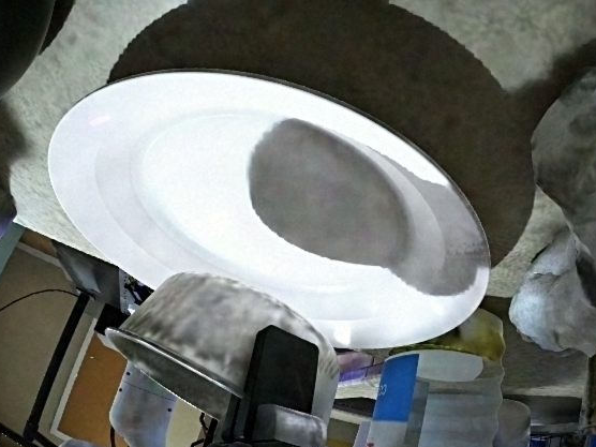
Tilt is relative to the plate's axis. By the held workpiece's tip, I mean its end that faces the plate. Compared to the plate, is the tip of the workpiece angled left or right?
Right.
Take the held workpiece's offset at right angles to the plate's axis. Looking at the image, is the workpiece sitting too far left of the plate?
No
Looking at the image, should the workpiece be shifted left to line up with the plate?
Yes
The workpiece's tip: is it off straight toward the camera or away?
Away, by 7°.
